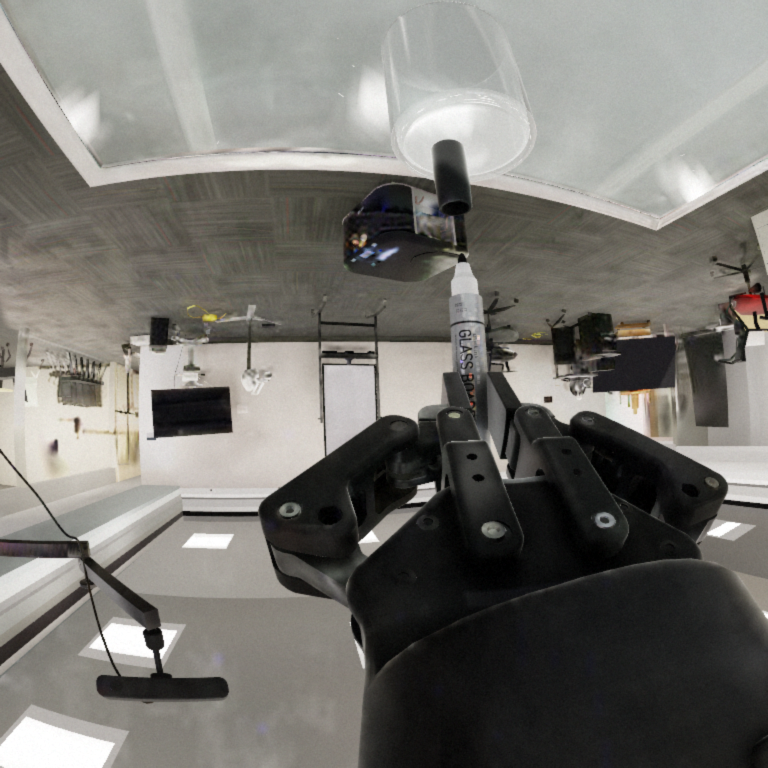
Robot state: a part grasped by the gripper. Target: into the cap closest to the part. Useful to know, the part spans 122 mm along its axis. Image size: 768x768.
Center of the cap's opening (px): (455,208)
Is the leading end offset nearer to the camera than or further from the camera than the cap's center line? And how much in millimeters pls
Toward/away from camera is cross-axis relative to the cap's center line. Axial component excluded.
9.8 mm further
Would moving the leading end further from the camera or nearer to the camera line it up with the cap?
Nearer
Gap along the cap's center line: 20.1 mm
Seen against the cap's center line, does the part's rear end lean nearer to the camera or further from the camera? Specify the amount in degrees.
4° nearer
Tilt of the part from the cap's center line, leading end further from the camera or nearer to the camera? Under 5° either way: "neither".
neither
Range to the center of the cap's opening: 19.5 cm
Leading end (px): (461,253)
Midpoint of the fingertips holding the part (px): (470,392)
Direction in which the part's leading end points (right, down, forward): [-0.01, -0.99, 0.15]
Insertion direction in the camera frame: [-0.04, -0.99, 0.10]
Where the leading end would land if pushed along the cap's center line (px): (457,217)
